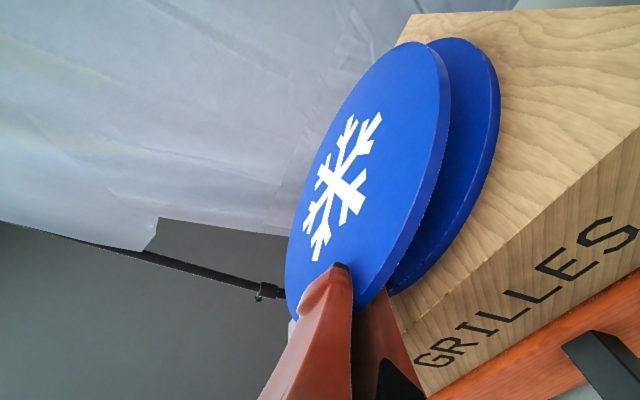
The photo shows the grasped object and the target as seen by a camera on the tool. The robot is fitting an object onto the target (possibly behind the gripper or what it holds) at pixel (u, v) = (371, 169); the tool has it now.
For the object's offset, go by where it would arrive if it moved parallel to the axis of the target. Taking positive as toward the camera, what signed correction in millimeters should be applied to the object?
-7 mm
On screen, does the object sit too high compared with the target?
No
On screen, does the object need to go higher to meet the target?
Yes
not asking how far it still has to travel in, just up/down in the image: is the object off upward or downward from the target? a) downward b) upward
a
